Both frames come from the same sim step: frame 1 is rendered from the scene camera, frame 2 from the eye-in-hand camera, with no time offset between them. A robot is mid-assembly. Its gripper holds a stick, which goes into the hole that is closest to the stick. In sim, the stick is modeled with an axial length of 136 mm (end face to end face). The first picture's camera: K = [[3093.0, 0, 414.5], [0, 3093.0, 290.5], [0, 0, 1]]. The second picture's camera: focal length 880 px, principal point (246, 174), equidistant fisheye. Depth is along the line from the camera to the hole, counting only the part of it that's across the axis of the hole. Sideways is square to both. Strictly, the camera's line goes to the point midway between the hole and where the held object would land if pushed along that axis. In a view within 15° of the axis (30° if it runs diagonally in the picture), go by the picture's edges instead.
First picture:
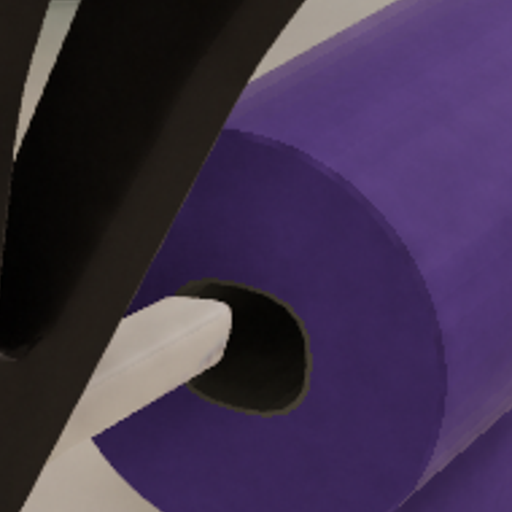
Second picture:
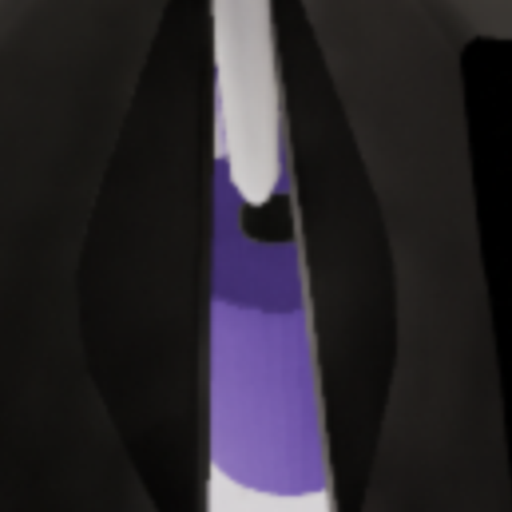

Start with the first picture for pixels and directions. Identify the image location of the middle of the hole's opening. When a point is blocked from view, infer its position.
(238, 347)

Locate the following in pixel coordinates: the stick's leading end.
(216, 317)

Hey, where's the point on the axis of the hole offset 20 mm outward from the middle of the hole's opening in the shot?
(96, 448)

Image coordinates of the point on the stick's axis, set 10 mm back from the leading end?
(143, 356)

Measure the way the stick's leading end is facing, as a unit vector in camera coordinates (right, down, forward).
[0.42, -0.25, 0.87]

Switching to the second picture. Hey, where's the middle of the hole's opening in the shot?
(281, 217)

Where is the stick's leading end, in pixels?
(257, 197)

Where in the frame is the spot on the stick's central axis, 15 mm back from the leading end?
(250, 100)

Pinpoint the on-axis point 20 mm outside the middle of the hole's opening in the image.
(275, 93)

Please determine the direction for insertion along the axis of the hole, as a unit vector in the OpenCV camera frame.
[0.06, 0.77, 0.63]

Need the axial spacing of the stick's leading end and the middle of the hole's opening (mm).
10

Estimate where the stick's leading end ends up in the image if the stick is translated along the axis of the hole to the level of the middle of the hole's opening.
(261, 254)

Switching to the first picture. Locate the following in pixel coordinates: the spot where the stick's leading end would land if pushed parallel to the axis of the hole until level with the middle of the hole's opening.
(281, 272)

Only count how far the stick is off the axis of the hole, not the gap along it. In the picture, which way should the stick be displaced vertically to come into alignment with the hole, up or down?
Down

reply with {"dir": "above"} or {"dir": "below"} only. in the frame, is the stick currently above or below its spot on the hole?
{"dir": "above"}

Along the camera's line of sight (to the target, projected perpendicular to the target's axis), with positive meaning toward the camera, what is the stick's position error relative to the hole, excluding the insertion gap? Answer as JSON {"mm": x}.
{"mm": 7}

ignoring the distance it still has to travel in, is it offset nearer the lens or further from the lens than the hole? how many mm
nearer the lens, 7 mm

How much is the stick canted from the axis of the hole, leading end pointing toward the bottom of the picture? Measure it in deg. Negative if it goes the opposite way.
3

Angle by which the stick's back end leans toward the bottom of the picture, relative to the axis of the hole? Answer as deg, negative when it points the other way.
-3

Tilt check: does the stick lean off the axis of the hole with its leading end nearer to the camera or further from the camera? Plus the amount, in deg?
3 degrees further

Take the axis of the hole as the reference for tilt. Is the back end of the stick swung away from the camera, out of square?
No

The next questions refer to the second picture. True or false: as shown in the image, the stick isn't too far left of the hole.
False

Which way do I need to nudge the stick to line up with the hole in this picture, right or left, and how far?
Right, 3 mm
